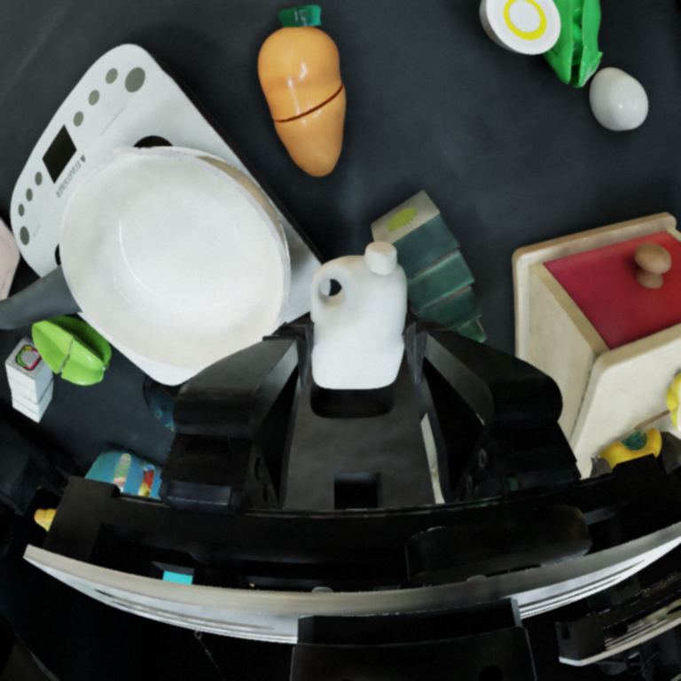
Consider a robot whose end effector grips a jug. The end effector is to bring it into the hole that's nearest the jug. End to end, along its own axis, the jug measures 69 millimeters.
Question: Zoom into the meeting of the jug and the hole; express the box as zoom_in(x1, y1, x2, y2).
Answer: zoom_in(200, 210, 450, 460)
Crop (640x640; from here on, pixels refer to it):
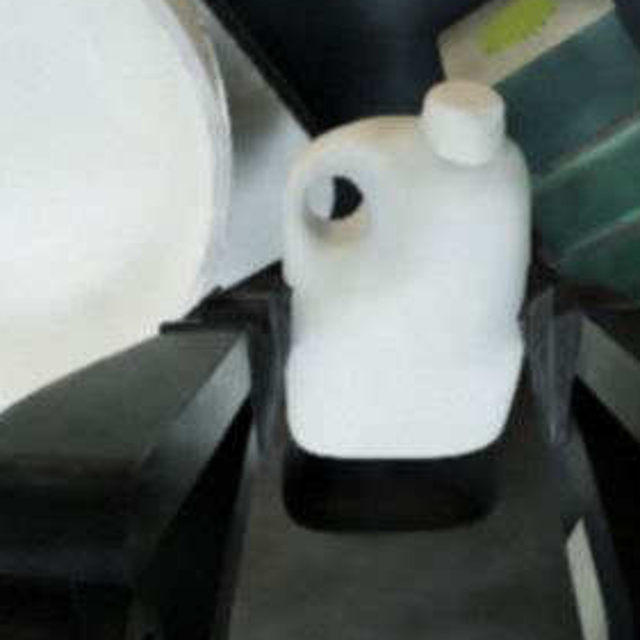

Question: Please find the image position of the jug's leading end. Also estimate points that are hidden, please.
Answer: [395, 406]

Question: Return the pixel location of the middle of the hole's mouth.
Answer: [391, 473]

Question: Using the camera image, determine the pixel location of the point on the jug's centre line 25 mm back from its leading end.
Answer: [404, 312]

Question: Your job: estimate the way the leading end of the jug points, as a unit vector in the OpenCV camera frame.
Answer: [-0.03, 0.72, 0.69]

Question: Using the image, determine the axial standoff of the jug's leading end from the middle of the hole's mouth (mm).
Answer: 18.7 mm

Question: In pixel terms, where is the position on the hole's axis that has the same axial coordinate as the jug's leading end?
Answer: [395, 412]

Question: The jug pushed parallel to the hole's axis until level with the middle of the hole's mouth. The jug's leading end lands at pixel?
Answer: [391, 467]

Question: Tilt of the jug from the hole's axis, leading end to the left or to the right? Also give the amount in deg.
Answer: left, 1.1°

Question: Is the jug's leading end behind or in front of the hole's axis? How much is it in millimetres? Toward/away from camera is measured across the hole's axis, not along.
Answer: behind, 1.8 mm

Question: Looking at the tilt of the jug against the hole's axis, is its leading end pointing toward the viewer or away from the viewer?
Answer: away

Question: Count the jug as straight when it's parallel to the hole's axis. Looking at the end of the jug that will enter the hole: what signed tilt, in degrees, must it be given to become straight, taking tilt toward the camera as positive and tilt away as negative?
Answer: 2.2°
